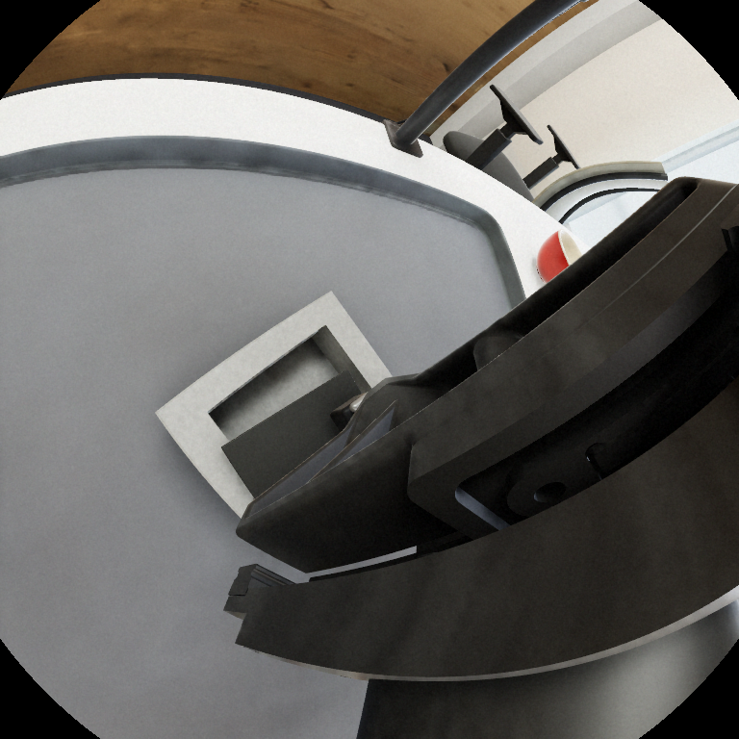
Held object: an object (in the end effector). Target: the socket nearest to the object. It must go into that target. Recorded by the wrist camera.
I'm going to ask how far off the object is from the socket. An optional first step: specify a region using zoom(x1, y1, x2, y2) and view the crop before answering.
zoom(0, 210, 450, 660)
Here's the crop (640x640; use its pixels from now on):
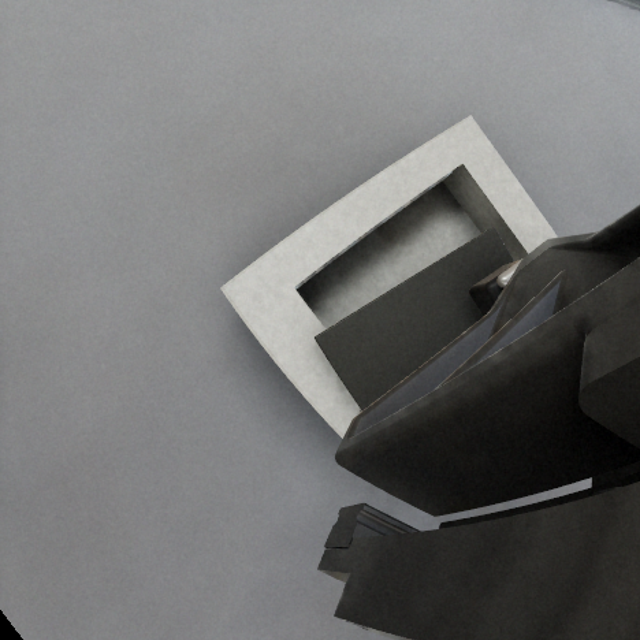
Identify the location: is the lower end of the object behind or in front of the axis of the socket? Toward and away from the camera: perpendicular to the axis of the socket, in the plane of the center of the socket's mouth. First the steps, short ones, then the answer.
Leading end at (458, 357), socket at (440, 294)
Gap along the axis ≈ 3.2 mm
Pushed straight in, it lands at (454, 356)
Its miss has a component of 12.5 px away from the viewer
Scale that way ≈ 2.84 px/mm
Offset = 12.5 / 2.84 = 4.4 mm
So: Behind
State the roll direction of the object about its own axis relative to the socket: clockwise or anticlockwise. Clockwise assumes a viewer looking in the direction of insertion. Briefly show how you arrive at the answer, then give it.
Across its leading end, its midline runs from (408, 278) to (505, 427)
Matched to the socket, that would run from (399, 284) to (513, 420)
So it's rolled about 8° clockwise
So: Clockwise
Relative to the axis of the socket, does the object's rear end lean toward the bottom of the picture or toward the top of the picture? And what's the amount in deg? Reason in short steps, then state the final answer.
Leading end at (458, 357)
10 mm back along its center line: (470, 358)
If it were straight, that would be at (470, 359)
The difference has a component of 0.8 px toward the top of the picture
At about 3.25 px/mm, that's 0.8 / 3.25 = 0.2 mm
Its rear end leans asin(0.2 / 10) = 1° that way, so its leading end points toward the bottom of the picture
So: 1 degree up
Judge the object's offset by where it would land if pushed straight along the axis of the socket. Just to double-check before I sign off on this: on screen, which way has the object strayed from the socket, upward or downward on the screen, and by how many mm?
Downward, 20.6 mm
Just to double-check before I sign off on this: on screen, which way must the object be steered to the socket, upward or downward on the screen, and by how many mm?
Upward, 20.6 mm
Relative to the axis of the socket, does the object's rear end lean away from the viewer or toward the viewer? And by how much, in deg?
0 degrees
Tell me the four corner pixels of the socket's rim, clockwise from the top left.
(293, 287), (462, 163), (560, 296), (421, 437)
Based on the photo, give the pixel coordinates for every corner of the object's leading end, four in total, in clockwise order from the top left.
(313, 337), (491, 227), (574, 366), (424, 493)
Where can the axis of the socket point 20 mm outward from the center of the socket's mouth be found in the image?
(463, 290)
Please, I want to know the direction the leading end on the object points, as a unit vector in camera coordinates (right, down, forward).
[-0.51, 0.23, 0.83]
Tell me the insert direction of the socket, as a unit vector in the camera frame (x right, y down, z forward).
[-0.51, 0.20, 0.84]
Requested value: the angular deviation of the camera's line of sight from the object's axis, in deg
22
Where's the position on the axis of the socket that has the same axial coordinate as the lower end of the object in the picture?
(443, 294)
